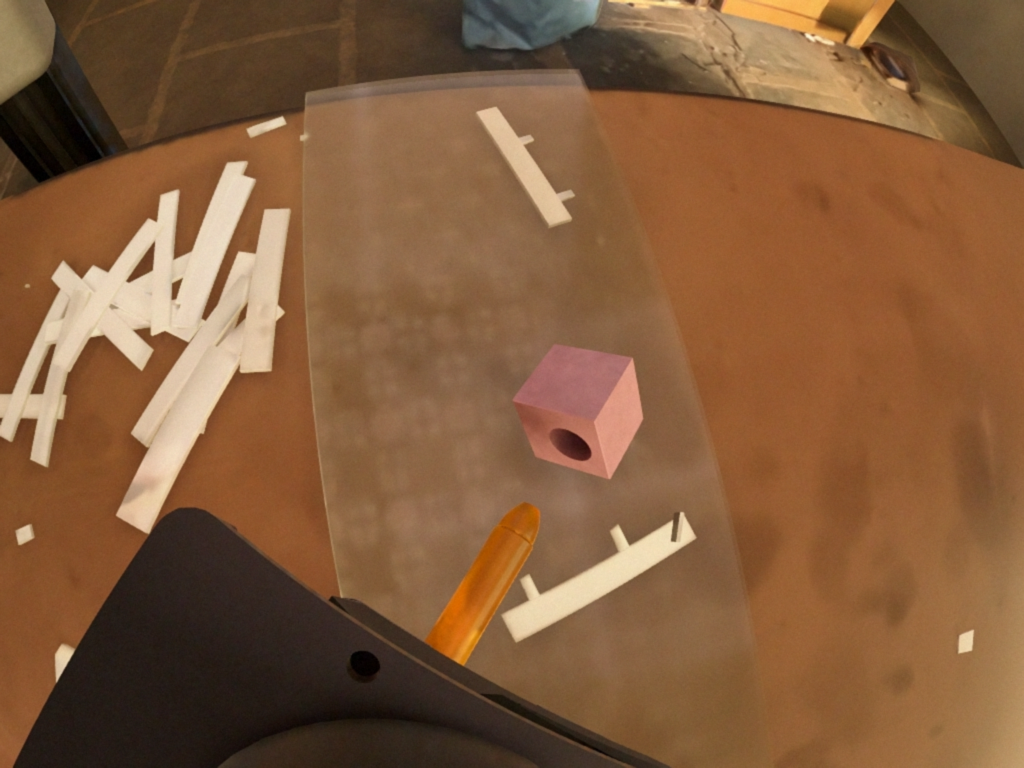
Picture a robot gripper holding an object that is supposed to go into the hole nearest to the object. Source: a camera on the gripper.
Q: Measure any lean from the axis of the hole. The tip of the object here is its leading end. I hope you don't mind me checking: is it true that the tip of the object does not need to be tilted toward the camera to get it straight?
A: Yes
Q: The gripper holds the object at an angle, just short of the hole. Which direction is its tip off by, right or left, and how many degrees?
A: Left, 3 degrees
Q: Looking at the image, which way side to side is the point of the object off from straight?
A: Left
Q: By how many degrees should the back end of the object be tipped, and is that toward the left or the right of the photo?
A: 3°, toward the left.
